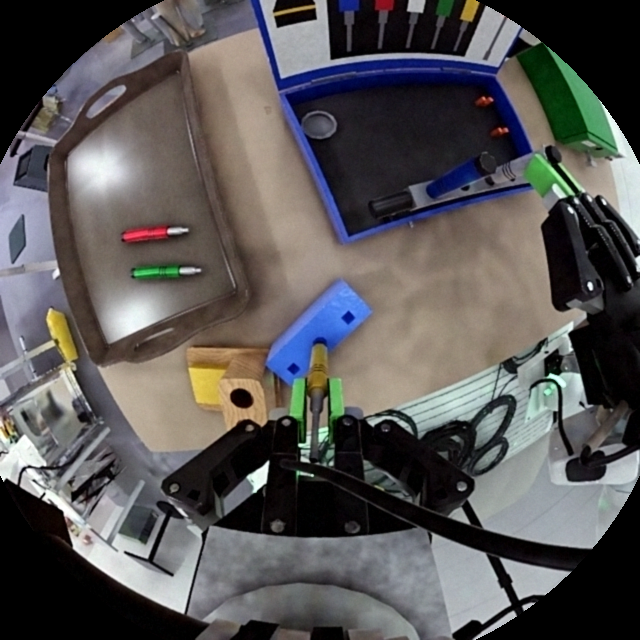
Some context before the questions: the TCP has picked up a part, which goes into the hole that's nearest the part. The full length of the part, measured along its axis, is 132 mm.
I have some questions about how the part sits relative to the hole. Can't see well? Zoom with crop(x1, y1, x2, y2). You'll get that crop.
crop(260, 310, 360, 410)
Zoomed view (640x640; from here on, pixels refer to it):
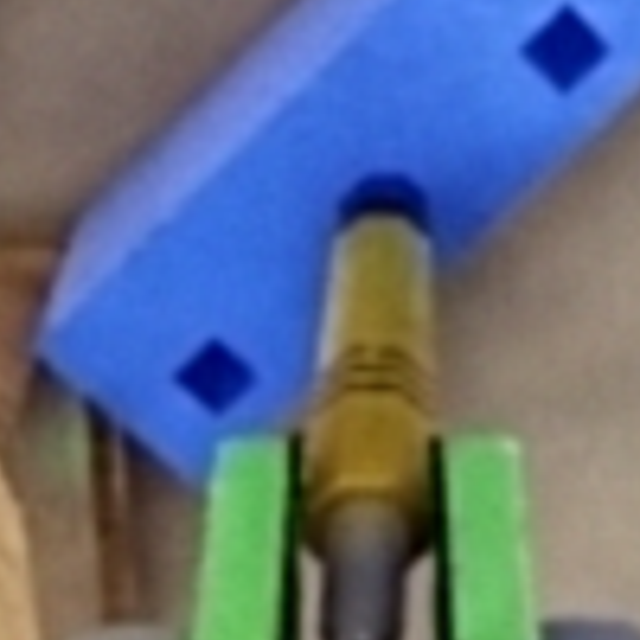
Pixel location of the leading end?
(384, 235)
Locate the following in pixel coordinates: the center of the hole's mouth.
(385, 220)
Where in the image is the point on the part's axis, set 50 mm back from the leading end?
(374, 410)
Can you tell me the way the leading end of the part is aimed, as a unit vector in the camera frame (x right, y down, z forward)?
[0.02, -0.29, 0.96]
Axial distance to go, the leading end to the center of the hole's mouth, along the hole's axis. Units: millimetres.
Can't tell exactly at this size: roughly 0 to 22 mm. A closer look would help.
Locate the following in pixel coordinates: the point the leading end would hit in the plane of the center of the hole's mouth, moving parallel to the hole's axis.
(382, 220)
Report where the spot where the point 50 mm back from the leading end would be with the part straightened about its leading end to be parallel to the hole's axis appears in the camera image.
(403, 401)
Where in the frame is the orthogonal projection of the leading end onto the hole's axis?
(387, 235)
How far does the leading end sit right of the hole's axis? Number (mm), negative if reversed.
-0.5
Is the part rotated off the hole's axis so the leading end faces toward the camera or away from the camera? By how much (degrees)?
Toward, 1 degree
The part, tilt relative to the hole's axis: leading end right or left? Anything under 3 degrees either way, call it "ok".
Right
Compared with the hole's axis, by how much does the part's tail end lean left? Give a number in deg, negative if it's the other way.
4
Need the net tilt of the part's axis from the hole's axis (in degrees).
4 degrees
